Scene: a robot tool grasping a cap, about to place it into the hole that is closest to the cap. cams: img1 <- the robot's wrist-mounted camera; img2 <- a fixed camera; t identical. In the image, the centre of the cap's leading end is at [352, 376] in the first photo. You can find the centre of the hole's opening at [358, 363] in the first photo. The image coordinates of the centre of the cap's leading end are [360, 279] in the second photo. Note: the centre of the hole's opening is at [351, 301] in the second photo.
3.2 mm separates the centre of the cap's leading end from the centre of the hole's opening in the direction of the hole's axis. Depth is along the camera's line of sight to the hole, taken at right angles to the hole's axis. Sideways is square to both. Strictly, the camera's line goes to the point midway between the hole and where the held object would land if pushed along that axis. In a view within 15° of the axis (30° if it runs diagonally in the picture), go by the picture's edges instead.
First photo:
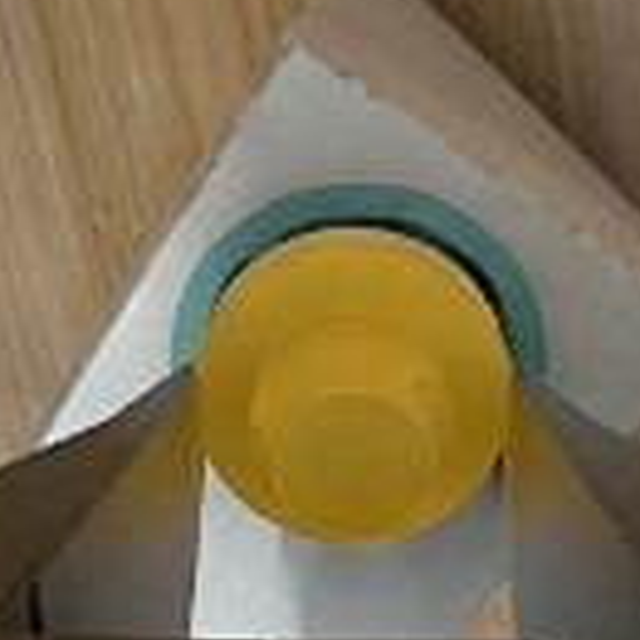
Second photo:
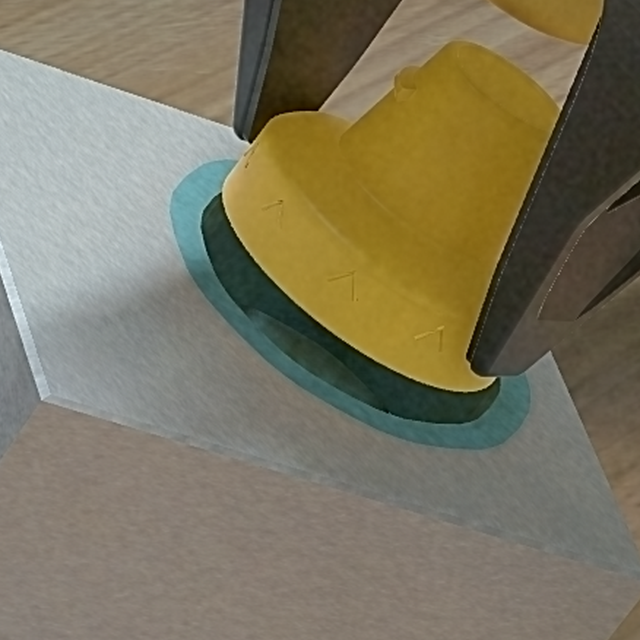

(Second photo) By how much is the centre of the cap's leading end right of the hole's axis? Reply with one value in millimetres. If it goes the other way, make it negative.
-0.8

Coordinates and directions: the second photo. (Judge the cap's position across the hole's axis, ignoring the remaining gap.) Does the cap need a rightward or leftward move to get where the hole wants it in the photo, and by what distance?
Rightward, 0.8 mm

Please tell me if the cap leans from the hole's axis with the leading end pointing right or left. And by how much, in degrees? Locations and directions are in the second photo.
left, 2°

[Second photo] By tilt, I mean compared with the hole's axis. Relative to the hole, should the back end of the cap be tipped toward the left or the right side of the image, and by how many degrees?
Toward the left side, 2 degrees

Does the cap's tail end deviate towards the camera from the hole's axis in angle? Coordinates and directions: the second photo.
no

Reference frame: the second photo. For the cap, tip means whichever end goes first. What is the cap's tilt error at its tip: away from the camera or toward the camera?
The tip is off by 6° toward the camera.
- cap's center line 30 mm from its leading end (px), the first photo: [349, 465]
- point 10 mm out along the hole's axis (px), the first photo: [358, 396]
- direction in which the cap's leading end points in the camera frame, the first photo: [0.00, -0.33, 0.94]
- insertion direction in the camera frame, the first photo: [-0.01, -0.44, 0.90]
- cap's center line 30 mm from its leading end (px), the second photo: [505, 90]
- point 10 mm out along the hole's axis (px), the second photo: [395, 241]
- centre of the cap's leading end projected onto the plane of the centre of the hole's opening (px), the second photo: [346, 298]
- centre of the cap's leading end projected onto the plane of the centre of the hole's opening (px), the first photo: [352, 366]
